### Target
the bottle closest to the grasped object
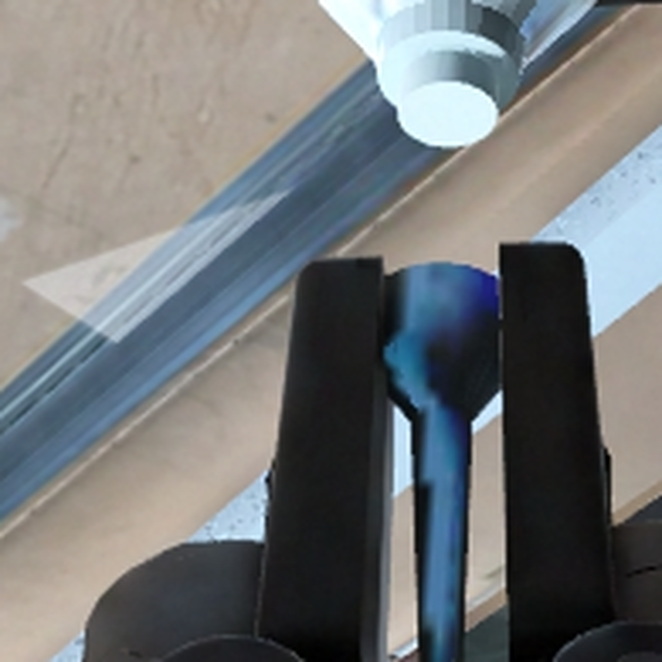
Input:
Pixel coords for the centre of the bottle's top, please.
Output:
[448, 115]

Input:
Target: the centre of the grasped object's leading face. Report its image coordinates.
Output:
[441, 310]

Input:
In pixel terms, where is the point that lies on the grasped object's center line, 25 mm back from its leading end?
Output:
[436, 606]

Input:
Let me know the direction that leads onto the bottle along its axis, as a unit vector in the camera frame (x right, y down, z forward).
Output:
[-0.02, -0.68, 0.73]

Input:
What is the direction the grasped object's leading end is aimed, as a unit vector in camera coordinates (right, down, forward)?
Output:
[-0.02, -0.70, 0.72]

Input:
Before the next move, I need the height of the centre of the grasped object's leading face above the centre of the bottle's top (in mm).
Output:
22 mm

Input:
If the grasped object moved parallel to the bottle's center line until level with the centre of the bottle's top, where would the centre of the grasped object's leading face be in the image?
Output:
[445, 100]

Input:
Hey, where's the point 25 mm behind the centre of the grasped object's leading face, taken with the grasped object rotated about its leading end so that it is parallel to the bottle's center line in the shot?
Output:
[436, 603]

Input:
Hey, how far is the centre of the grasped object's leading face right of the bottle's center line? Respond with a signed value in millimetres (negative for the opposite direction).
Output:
0

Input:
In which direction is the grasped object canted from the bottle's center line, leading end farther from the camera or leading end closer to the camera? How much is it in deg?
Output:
Closer, 1.0 degrees

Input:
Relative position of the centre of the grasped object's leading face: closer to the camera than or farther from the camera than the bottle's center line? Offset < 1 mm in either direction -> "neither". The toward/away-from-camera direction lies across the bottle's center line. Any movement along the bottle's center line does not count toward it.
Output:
Closer

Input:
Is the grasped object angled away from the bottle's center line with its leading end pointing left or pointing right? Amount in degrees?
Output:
Right, 0.1 degrees

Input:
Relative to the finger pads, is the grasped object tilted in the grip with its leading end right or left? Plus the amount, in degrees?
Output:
Right, 0.9 degrees
